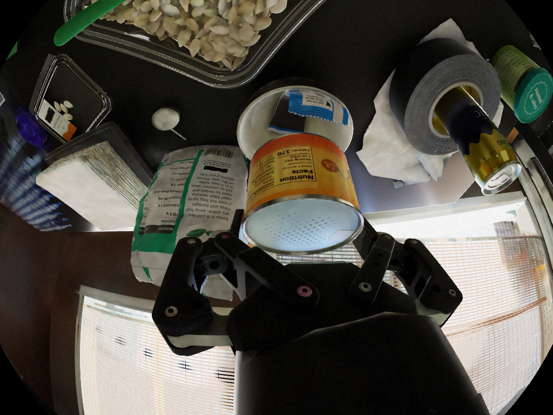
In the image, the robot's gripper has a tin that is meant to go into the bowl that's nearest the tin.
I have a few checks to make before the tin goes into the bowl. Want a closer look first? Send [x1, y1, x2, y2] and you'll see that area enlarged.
[160, 0, 430, 270]
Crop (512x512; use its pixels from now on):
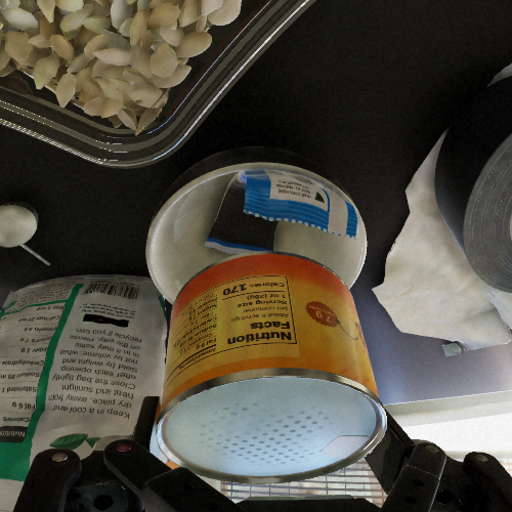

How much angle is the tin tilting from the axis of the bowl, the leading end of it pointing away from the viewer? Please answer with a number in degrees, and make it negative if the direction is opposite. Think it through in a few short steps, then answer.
Leading end at [263, 325]
50 mm back along its center line: [270, 421]
If it were straight, that would be at [273, 425]
The difference has a component of 3.6 px toward the viewer
At about 1.1 px/mm, that's 3.6 / 1.1 = 3.3 mm
Its back end leans asin(3.3 / 50) = 4° that way, so its leading end points away from the viewer
=> +4

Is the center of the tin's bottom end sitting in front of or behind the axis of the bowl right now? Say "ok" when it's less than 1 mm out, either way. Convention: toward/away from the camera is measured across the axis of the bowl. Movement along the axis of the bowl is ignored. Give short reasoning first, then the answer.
Leading end at [263, 325], bowl at [258, 262]
Gap along the axis ≈ 42.6 mm
Pushed straight in, it lands at [257, 262]
Its miss has a component of 0.1 px away from the viewer
Scale that way ≈ 1.41 px/mm
Offset = 0.1 / 1.41 = 0.1 mm
=> ok

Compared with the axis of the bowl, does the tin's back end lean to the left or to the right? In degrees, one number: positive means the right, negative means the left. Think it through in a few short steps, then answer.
Leading end at [263, 325]
50 mm back along its center line: [270, 421]
If it were straight, that would be at [273, 425]
The difference has a component of 2.1 px to the left
At about 2.59 px/mm, that's 2.1 / 2.59 = 0.8 mm
Its back end leans asin(0.8 / 50) = 1° that way, so its leading end points to the right
=> -1

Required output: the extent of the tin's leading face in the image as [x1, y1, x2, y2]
[171, 250, 355, 378]

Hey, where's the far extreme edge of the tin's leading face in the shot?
[269, 378]

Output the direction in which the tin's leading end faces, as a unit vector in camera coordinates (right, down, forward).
[0.01, -0.84, 0.55]

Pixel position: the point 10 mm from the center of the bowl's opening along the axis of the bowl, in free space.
[259, 275]

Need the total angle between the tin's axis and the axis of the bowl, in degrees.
4 deg
